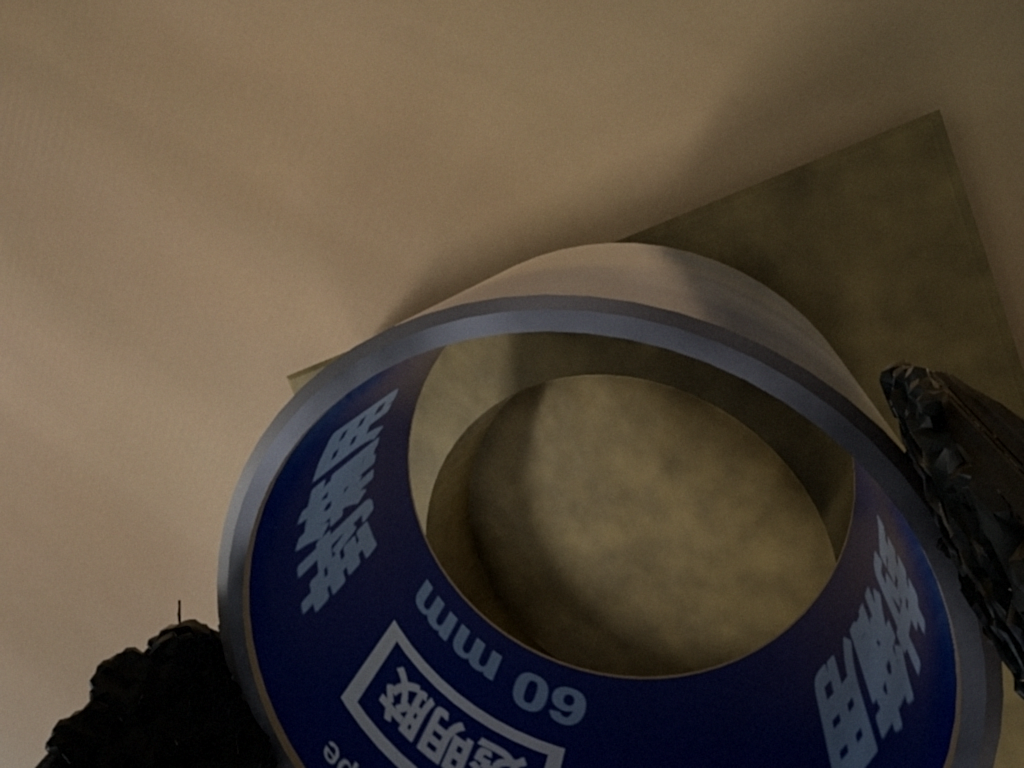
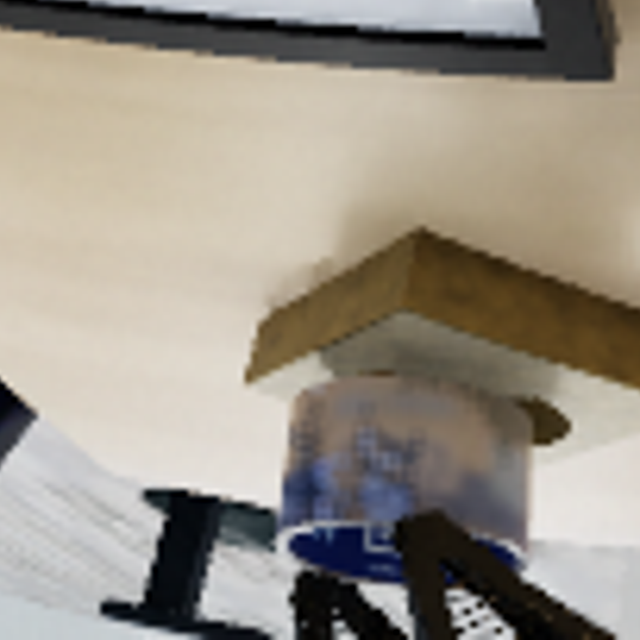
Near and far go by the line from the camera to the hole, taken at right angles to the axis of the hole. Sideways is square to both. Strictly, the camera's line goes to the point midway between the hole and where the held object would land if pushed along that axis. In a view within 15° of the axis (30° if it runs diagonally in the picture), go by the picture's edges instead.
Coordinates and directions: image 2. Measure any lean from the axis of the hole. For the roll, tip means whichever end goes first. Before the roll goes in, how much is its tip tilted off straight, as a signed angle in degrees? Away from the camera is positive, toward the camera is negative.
+5°
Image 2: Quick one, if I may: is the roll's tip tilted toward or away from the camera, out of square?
Away
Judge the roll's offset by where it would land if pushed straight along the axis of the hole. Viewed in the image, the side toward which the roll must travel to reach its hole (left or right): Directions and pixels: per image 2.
Right
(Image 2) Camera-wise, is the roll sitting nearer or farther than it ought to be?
nearer
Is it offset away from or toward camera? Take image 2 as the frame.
Toward
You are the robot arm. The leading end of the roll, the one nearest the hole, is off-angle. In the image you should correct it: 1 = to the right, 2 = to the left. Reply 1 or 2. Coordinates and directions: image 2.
1
